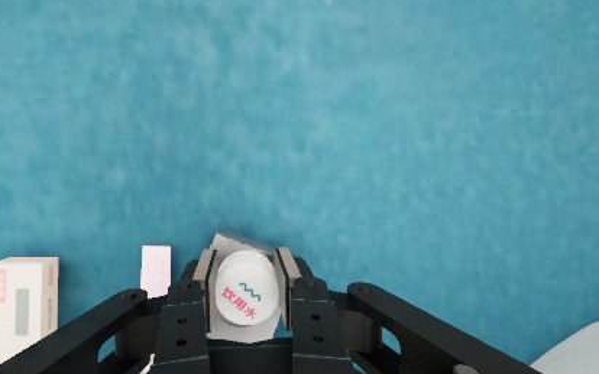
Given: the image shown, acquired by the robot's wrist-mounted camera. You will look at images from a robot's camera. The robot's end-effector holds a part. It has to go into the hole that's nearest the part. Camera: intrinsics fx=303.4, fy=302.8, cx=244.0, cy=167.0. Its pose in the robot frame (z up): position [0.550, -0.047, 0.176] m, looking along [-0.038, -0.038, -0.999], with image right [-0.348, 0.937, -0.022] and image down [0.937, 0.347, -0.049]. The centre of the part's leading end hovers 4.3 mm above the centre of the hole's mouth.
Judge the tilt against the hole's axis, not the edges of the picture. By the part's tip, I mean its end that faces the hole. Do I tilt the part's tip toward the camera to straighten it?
No.

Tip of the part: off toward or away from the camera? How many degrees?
Toward, 7°

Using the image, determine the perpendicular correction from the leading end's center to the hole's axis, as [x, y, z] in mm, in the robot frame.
[10.9, 0.0, 0.0]

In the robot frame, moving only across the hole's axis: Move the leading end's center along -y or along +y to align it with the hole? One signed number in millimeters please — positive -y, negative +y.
0

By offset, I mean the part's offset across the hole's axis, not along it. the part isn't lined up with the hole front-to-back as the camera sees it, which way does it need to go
back, away from the camera

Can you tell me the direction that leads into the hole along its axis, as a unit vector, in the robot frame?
[0.00, 0.00, -1.00]

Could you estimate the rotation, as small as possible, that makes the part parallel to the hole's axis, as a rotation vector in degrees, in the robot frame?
[4, -7, 0]

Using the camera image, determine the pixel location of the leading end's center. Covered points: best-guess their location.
(246,279)

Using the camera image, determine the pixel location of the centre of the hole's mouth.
(239,296)

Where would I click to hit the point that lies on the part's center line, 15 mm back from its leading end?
(246,293)

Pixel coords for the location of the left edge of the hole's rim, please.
(209,293)

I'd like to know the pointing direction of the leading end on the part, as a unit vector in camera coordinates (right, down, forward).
[-0.01, -0.08, 1.00]

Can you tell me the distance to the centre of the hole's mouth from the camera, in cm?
17.4 cm

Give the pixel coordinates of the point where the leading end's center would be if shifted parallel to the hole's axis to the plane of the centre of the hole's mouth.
(246,276)

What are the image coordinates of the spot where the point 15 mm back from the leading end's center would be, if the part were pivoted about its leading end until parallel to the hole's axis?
(245,289)

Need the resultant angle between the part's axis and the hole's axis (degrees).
8 deg

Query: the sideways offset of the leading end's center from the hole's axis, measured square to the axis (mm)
11 mm
